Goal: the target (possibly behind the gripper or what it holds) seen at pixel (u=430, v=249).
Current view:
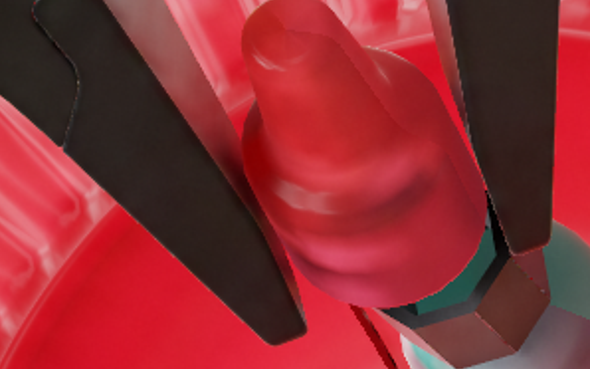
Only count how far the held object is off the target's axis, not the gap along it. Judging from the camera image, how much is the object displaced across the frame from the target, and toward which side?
3 mm toward the left
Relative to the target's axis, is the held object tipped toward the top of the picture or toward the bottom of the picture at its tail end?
up
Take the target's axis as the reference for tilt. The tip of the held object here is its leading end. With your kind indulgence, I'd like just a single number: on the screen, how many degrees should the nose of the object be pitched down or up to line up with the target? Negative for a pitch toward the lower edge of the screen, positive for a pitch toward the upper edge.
+10°
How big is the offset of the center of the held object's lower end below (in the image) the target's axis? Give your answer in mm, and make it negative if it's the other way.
-2
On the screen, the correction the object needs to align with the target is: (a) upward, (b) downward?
(b) downward
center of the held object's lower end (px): (387, 218)
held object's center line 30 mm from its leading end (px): (308, 47)
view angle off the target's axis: 29°
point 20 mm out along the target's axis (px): (355, 177)
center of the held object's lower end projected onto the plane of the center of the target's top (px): (405, 236)
